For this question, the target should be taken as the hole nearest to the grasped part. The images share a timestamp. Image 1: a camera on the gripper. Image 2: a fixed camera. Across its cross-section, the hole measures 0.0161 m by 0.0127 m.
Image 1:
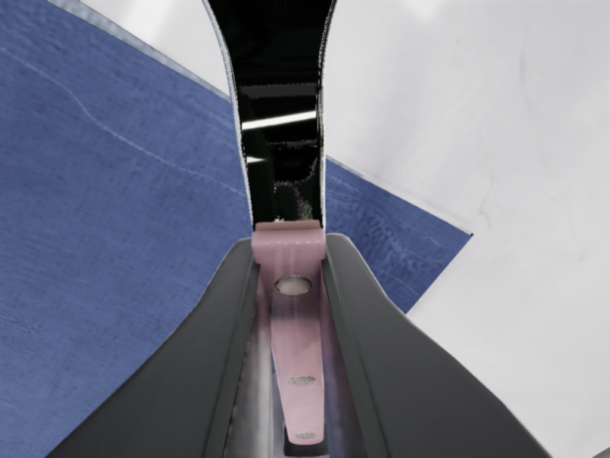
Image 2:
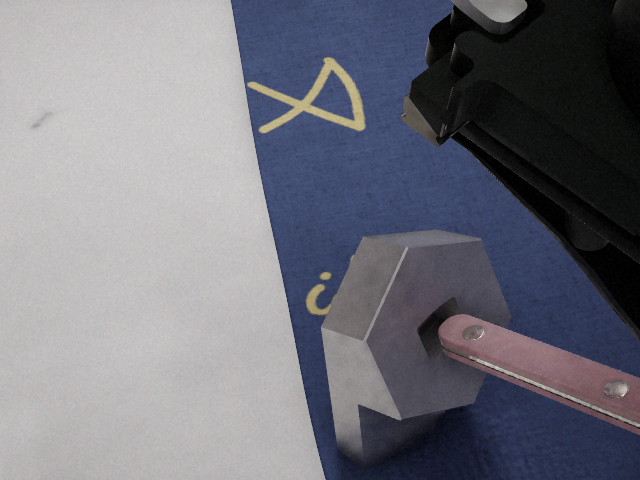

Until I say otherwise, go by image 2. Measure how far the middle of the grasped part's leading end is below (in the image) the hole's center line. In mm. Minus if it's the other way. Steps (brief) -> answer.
Leading end at [446, 330], hole at [442, 328]
Gap along the axis ≈ 1.0 mm
Pushed straight in, it lands at [443, 330]
Its miss has a component of 1.3 px toward the bottom of the picture
Scale that way ≈ 3.55 px/mm
Offset = 1.3 / 3.55 = 0.4 mm
Answer: 0.4

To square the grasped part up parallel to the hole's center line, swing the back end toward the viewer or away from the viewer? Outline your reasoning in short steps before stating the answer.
Leading end at [446, 330]
50 mm back along its center line: [592, 387]
If it were straight, that would be at [584, 371]
The difference has a component of 13.0 px away from the viewer
At about 2.52 px/mm, that's 13.0 / 2.52 = 5.2 mm
Its back end leans asin(5.2 / 50) = 6° that way, so its leading end points toward the viewer
Answer: Toward

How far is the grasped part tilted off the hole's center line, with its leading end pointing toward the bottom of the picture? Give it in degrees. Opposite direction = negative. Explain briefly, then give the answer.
Leading end at [446, 330]
50 mm back along its center line: [592, 387]
If it were straight, that would be at [584, 371]
The difference has a component of 13.5 px toward the bottom of the picture
At about 4.01 px/mm, that's 13.5 / 4.01 = 3.4 mm
Its back end leans asin(3.4 / 50) = 4° that way, so its leading end points toward the top of the picture
Answer: -4

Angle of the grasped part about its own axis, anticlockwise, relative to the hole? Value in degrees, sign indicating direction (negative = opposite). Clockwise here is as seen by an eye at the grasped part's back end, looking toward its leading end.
-1
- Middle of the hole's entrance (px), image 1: [306, 436]
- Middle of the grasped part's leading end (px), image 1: [306, 433]
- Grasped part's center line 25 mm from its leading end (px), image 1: [304, 409]
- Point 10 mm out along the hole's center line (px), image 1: [306, 431]
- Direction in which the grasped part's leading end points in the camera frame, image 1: [0.03, 0.59, 0.80]
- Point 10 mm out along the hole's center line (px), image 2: [467, 335]
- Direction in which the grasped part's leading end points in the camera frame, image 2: [-0.66, -0.23, 0.72]
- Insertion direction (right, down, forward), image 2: [-0.60, -0.14, 0.78]
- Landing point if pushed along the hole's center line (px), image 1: [306, 434]
